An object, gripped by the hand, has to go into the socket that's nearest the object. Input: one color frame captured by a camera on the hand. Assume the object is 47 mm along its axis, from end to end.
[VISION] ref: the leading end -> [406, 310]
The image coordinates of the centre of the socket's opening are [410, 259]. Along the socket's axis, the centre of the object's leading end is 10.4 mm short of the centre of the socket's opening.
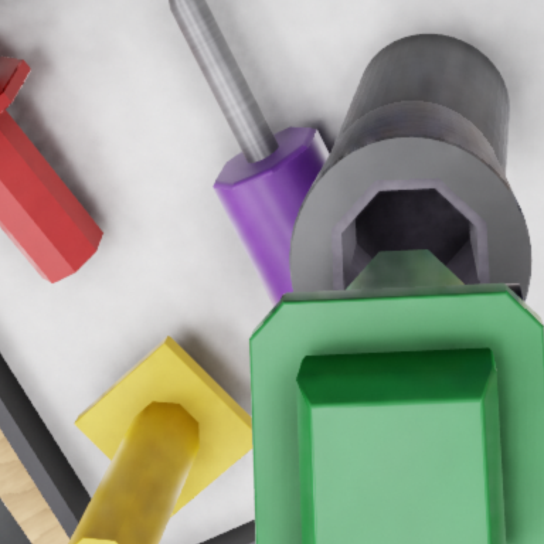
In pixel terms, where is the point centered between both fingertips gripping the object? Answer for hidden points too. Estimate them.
[403, 325]

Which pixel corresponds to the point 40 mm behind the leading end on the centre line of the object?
[401, 457]

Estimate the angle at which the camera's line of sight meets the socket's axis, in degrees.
12°

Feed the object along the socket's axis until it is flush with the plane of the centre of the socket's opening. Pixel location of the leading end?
[407, 287]

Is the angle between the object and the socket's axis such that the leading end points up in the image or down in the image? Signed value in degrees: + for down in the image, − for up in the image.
-1

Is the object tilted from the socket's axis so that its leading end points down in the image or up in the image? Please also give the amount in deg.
up, 1°

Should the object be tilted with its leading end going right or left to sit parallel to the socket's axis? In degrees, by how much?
0°

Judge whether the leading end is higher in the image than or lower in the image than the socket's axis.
lower

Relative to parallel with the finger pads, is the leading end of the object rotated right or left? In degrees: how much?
0°
